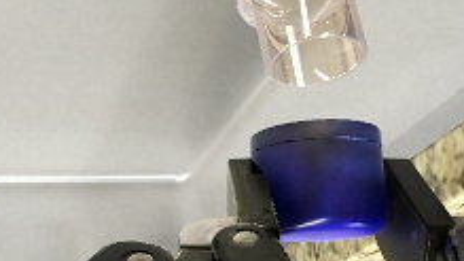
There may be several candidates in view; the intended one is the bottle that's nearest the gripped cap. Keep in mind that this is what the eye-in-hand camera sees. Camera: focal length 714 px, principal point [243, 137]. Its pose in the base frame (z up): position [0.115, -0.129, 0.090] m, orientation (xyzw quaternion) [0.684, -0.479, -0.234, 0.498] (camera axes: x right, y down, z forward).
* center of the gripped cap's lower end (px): [314, 136]
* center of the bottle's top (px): [316, 61]
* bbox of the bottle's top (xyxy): [265, 32, 367, 86]
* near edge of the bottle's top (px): [311, 35]
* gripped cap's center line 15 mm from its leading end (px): [319, 199]
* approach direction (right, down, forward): [-0.16, -0.91, 0.39]
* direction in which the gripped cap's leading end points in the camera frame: [-0.04, -0.97, 0.24]
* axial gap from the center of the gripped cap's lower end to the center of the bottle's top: 18.0 mm
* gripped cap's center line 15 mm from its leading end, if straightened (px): [327, 195]

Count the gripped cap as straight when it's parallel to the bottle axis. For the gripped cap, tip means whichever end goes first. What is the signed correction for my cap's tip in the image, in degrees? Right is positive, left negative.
-8°

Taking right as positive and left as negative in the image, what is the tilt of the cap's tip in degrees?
8°

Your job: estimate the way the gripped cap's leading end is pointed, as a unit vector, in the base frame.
[0.20, -0.03, -0.98]

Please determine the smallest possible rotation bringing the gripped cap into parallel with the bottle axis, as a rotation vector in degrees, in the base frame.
[2, 11, 0]

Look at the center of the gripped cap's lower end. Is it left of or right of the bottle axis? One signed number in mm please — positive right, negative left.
-4.3

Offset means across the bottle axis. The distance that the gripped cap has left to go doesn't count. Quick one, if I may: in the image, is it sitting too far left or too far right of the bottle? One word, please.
left

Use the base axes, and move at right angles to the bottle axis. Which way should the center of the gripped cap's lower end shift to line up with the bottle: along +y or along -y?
-y

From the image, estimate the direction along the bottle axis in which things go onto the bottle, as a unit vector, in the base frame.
[0.00, 0.00, -1.00]

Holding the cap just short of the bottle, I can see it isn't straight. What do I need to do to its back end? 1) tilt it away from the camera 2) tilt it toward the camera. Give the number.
2

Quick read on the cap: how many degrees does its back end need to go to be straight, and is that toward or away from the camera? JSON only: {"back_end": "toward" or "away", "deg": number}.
{"back_end": "toward", "deg": 8}

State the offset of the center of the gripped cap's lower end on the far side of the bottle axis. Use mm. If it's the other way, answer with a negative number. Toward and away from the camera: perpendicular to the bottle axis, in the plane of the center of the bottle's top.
2.1
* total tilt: 12 deg
